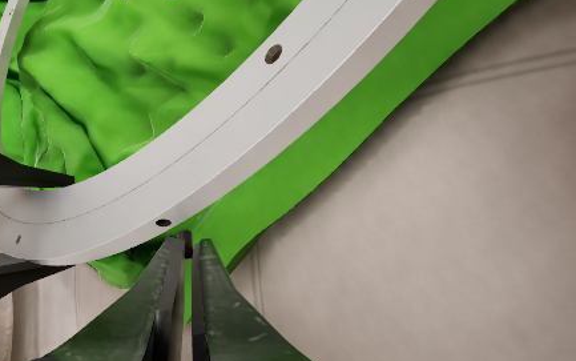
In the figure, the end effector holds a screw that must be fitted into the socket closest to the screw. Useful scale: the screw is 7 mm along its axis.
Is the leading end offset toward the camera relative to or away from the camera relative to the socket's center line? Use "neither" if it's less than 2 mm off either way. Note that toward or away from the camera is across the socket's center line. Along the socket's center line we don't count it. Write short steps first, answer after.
Leading end at (184, 234), socket at (163, 222)
Gap along the axis ≈ 1.8 mm
Pushed straight in, it lands at (184, 228)
Its miss has a component of 5.5 px away from the camera
Scale that way ≈ 1.71 px/mm
Offset = 5.5 / 1.71 = 3.2 mm
Answer: Away
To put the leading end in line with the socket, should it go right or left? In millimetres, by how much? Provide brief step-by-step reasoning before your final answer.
Leading end at (184, 234), socket at (163, 222)
Gap along the axis ≈ 1.8 mm
Pushed straight in, it lands at (184, 228)
Its miss has a component of 21.3 px right
Scale that way ≈ 3.54 px/mm
Offset = 21.3 / 3.54 = 6.0 mm
Answer: Left, 6.0 mm
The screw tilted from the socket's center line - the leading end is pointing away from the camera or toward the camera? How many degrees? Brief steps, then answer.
If it were straight, the screw would be seen about 62° from end-on
It's seen about 57° from end-on
Its rear end leans 62 - 57 = 5° toward the camera, so its leading end points away from the camera
Answer: Away, 5 degrees
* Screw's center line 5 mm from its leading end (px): (185, 249)
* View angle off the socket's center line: 61 degrees
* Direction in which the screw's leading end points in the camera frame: [-0.02, -0.75, 0.67]
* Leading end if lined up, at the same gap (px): (163, 228)
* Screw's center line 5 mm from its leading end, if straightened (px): (185, 250)
